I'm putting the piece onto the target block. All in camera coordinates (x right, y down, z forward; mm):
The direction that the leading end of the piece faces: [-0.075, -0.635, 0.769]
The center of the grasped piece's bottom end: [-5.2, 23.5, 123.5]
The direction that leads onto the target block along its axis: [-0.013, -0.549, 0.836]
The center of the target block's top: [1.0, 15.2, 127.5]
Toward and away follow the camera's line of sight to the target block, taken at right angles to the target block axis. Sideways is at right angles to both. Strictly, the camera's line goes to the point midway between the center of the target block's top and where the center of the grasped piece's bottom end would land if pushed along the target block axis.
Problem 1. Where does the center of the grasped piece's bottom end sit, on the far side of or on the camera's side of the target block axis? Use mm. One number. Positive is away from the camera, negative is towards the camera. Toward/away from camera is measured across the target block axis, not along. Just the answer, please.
4.8
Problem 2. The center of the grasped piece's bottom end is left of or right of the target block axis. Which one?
left
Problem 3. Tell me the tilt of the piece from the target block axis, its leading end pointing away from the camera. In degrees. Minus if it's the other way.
-6
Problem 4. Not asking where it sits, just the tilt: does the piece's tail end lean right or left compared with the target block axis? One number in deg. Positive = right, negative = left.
4
